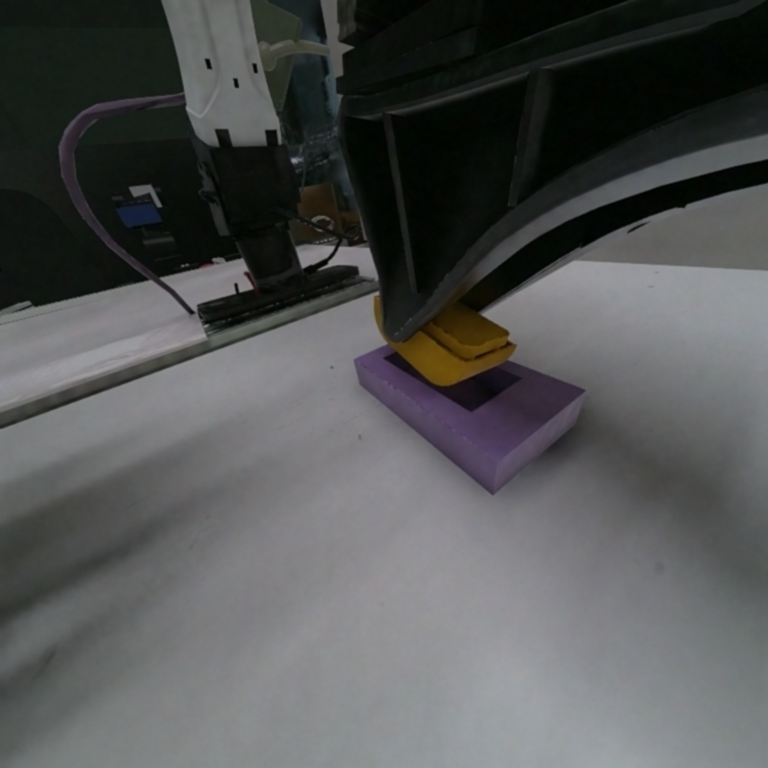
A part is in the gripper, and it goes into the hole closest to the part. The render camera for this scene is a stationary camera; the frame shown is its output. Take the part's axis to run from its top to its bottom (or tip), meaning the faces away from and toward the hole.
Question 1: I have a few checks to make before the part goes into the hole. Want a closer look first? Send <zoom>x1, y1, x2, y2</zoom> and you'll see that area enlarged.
<zoom>320, 200, 620, 500</zoom>
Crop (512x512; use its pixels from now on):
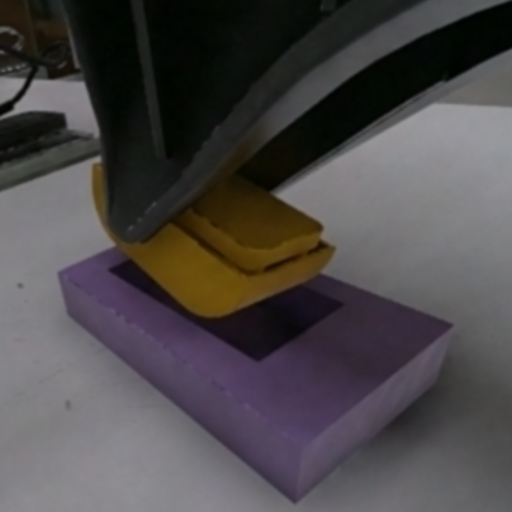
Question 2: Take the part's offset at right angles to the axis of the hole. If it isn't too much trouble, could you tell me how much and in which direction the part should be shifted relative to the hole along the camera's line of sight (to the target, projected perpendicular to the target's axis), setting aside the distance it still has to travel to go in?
3.0 mm toward the camera
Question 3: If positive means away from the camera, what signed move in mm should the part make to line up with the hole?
-3.0 mm
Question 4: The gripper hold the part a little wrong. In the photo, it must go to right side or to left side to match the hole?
Right side
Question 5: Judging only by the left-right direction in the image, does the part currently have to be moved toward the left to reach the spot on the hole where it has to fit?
No
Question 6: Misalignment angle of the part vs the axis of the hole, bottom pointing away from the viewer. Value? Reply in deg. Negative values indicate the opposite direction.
5
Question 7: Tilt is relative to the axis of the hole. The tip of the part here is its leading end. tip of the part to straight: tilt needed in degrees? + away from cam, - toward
-5°
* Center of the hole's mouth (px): [211, 284]
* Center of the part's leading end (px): [188, 259]
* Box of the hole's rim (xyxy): [106, 234, 346, 362]
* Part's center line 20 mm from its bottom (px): [204, 198]
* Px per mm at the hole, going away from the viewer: 1.8
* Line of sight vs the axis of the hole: 58°
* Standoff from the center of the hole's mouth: 7.5 mm
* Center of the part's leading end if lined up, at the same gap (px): [210, 263]
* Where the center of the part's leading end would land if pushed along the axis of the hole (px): [189, 280]
